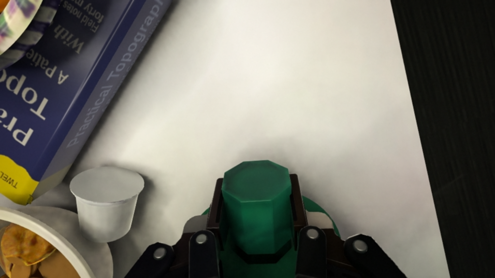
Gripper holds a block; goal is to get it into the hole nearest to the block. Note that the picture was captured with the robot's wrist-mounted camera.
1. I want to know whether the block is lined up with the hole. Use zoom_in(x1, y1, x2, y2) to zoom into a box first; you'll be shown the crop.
zoom_in(180, 118, 340, 278)
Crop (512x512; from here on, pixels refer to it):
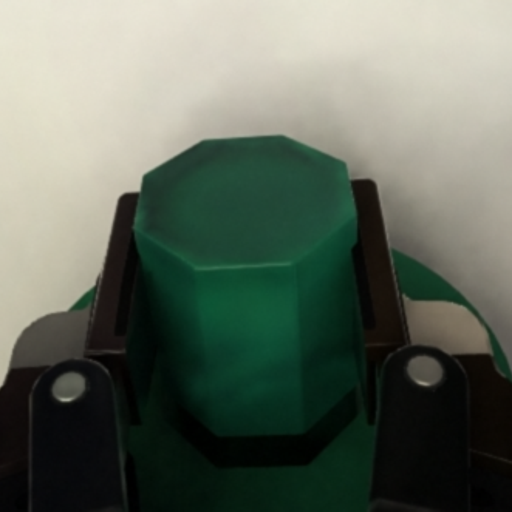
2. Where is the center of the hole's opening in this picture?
(259, 378)
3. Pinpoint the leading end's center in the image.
(258, 355)
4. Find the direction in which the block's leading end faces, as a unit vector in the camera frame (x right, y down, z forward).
[0.10, 0.89, 0.45]
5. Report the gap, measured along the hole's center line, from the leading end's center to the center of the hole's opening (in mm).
3.0
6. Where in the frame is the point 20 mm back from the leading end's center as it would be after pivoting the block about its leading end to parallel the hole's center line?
(250, 278)
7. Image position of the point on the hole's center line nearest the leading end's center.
(258, 367)
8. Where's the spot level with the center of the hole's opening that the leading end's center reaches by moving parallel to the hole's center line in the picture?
(260, 366)
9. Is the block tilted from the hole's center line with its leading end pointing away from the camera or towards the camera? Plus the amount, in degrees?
1° towards
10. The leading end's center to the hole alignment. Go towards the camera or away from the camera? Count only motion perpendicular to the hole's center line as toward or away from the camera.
towards
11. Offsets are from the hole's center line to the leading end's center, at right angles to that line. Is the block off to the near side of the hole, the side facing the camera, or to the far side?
far
